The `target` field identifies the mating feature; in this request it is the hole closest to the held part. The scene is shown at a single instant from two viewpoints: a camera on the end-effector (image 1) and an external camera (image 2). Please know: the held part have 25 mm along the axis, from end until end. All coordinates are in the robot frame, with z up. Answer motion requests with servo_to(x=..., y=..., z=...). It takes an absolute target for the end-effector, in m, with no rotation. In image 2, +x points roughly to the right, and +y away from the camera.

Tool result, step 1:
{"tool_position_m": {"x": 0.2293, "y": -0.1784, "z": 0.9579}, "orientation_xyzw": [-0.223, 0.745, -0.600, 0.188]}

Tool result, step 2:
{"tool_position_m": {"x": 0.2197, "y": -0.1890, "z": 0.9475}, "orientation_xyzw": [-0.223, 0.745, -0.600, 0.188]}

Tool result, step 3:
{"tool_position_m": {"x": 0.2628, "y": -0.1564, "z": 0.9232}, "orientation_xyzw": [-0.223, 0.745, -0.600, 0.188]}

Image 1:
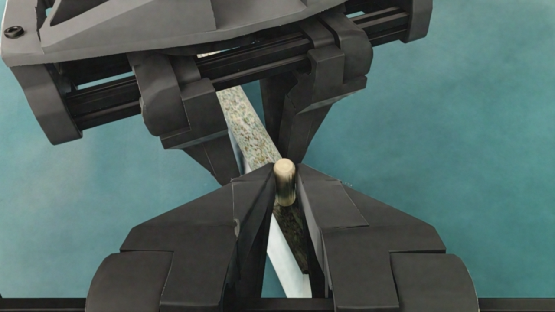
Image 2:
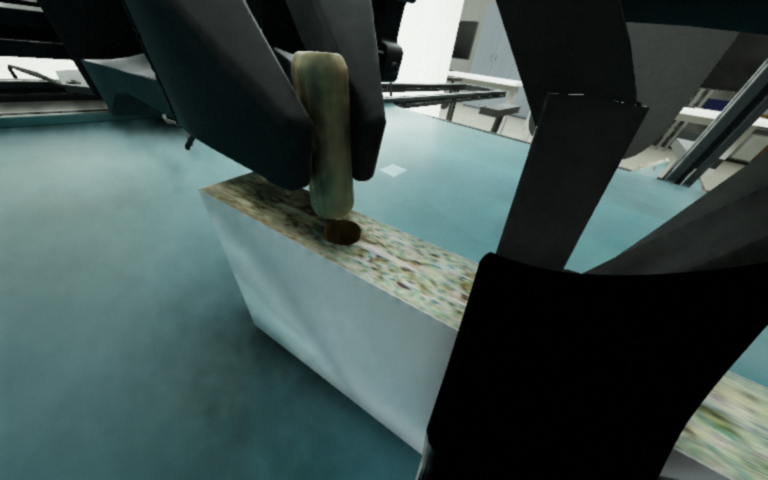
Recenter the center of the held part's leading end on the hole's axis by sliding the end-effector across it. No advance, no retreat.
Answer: servo_to(x=0.2646, y=-0.1589, z=0.9232)

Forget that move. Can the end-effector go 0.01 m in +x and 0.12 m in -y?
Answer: servo_to(x=0.2728, y=-0.2764, z=0.9232)

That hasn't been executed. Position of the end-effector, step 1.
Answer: {"x": 0.2293, "y": -0.1784, "z": 0.9579}
